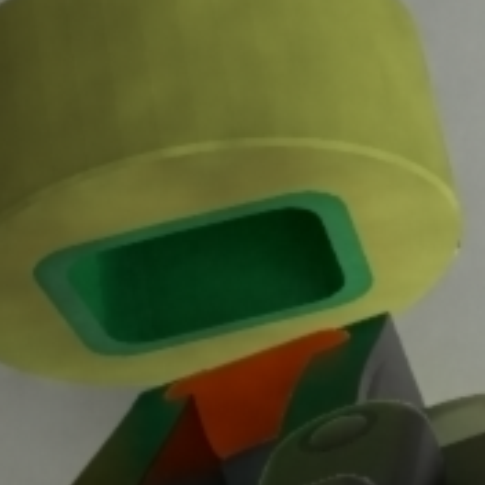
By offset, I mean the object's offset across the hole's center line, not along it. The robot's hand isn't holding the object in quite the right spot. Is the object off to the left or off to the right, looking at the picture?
It's off to the right.
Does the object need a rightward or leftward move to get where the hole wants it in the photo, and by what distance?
Leftward, 4.1 mm
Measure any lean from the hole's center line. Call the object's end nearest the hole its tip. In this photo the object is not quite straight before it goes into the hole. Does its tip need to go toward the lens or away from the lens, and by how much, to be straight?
Away from the lens, 14°
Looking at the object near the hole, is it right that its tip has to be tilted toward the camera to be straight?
No
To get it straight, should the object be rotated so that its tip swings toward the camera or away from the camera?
Away from the camera
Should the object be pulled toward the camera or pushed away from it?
pushed
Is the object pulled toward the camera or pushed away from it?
pulled
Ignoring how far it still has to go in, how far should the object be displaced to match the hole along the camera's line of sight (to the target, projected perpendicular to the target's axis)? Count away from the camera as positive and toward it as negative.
+2.0 mm
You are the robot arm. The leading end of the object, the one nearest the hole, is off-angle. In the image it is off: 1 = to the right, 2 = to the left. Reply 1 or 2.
2
